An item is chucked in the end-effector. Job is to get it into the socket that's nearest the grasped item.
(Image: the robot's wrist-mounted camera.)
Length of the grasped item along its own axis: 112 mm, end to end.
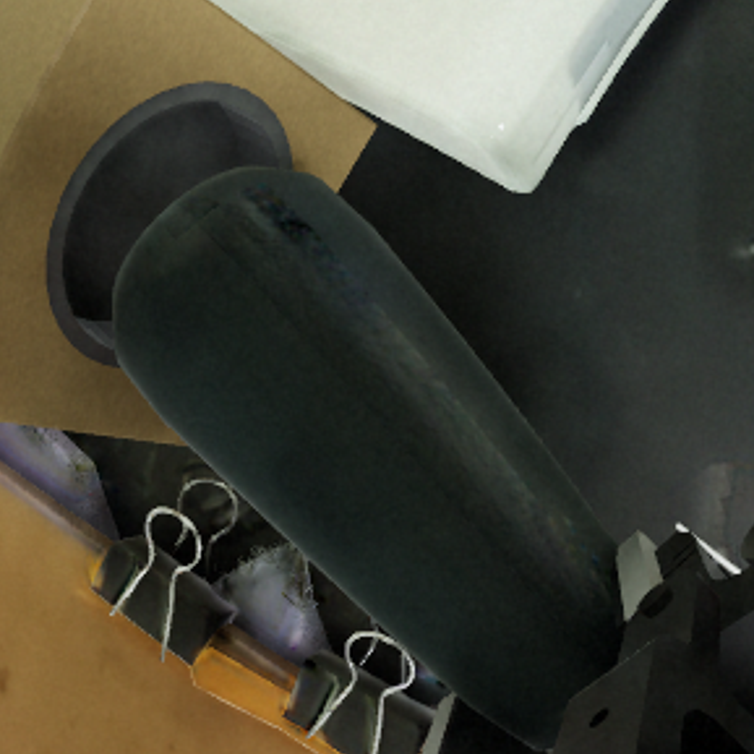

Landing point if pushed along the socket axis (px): [177, 232]

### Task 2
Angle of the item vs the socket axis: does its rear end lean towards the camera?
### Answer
No

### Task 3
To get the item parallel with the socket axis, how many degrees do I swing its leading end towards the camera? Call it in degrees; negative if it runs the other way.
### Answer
-16
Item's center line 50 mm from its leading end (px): [367, 437]
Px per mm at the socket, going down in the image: 5.2
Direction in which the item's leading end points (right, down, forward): [-0.69, -0.72, 0.05]
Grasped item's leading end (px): [197, 246]
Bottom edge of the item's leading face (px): [122, 323]
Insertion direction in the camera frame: [-0.80, -0.51, 0.32]
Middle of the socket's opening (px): [178, 231]

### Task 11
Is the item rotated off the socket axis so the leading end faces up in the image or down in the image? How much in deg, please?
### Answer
Up, 13 degrees

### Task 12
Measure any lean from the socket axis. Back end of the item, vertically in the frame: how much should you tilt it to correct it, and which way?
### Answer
13°, up
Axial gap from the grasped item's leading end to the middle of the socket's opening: 6.9 mm
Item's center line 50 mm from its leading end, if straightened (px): [382, 372]
